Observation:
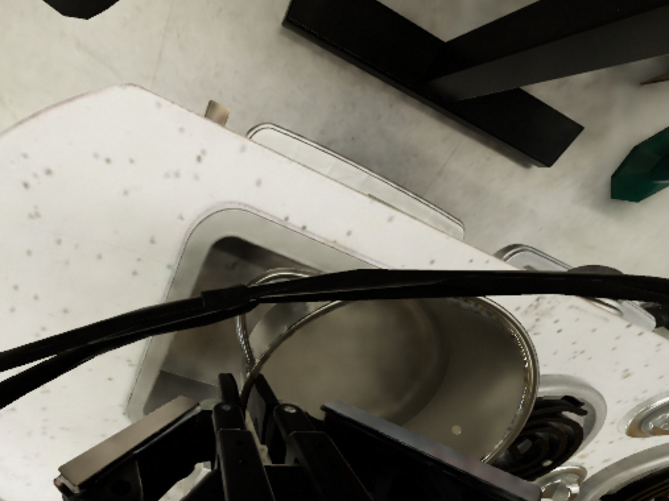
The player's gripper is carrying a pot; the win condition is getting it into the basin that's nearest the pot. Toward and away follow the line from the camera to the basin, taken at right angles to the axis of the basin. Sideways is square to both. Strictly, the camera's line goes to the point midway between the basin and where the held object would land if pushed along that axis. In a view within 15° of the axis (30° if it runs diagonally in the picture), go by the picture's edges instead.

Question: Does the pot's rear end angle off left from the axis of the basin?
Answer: Yes

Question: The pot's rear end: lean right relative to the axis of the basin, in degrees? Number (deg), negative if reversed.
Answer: -2

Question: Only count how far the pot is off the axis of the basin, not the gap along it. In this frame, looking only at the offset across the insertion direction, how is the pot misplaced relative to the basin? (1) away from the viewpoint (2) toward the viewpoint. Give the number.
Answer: 2

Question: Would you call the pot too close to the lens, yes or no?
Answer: Yes

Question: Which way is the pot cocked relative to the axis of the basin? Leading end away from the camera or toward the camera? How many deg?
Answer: 9° away

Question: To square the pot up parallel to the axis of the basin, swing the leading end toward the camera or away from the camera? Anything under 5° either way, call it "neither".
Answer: Toward

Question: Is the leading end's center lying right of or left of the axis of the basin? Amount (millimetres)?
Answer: 21.7 mm right
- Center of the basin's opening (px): [307, 386]
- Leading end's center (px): [331, 362]
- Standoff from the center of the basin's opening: 21.8 mm
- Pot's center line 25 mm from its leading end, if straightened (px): [349, 386]
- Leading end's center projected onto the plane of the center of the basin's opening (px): [318, 346]
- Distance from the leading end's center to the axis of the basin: 35.7 mm
